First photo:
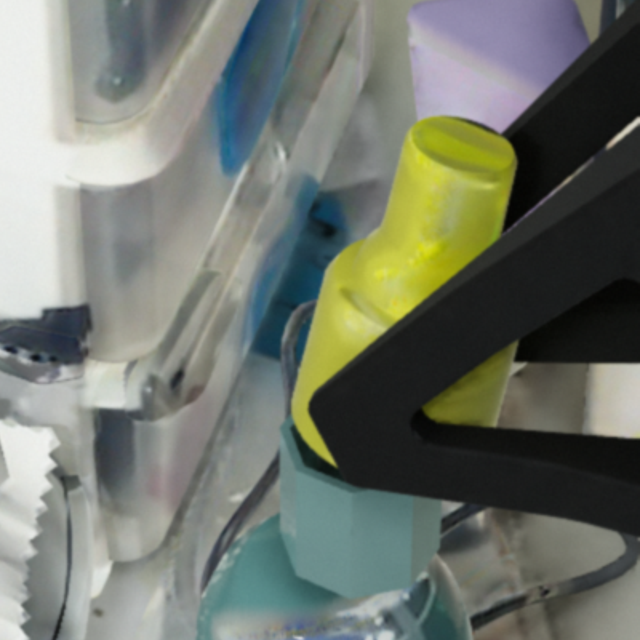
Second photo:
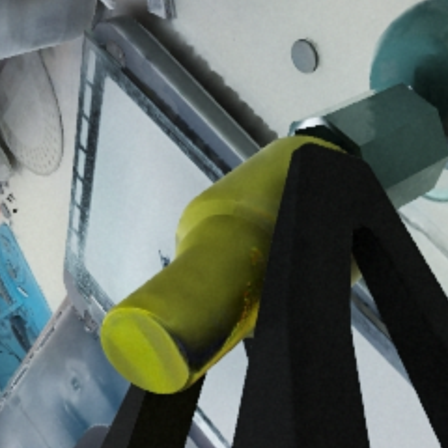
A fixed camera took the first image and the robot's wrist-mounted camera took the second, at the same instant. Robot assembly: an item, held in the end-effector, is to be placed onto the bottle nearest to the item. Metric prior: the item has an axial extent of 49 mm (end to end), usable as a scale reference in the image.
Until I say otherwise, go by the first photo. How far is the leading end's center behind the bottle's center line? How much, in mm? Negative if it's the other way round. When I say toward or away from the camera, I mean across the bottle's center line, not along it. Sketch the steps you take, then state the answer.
The first photo: leading end at (389, 430), bottle at (361, 434)
The second photo: leading end at (319, 205), bottle at (325, 176)
Let g be the gap along the axis, d the offset away from the first photo's camera, and s the offset to the right in the first photo
s ≈ 4.0 mm
In the first photo it looks 0.7 mm out along the axis: 0.71 g + 0.7 d = 0.7
In the second photo it looks 3.4 mm out along the axis: 0.77 g - 0.62 d - 0.17 s = 3.4
Solving: g = 3.4 mm, d = -2.4 mm
Final answer: -2.4

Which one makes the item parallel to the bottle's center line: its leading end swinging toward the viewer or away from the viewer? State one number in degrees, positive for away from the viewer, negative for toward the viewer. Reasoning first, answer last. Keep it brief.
If it were straight, the item would be seen about 46° from end-on
It's seen about 55° from end-on
Its back end leans 55 - 46 = 9° away from the viewer, so its leading end points toward the viewer
Final answer: 9

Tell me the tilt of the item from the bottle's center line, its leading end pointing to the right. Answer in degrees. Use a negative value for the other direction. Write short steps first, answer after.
Leading end at (389, 430)
30 mm back along its center line: (434, 258)
If it were straight, that would be at (393, 274)
The difference has a component of 41.3 px to the right
At about 7.31 px/mm, that's 41.3 / 7.31 = 5.6 mm
Its back end leans asin(5.6 / 30) = 11° that way, so its leading end points to the left
Final answer: -11
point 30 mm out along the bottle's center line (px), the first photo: (364, 280)
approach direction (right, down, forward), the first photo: [0.06, 0.72, 0.70]
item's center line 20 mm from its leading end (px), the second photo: (258, 257)
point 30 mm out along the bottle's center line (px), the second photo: (198, 238)
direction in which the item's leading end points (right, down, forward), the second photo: [0.56, -0.44, 0.70]
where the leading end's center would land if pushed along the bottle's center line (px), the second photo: (331, 199)
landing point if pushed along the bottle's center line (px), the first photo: (388, 446)

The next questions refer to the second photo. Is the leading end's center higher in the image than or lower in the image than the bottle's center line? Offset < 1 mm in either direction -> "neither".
lower

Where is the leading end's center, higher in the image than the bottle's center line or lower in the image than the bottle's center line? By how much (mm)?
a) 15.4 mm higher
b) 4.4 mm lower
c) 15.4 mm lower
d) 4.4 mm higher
b

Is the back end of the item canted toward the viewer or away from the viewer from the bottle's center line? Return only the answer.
toward

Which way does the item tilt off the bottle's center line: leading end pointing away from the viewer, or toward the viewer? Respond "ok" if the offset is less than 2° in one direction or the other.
away
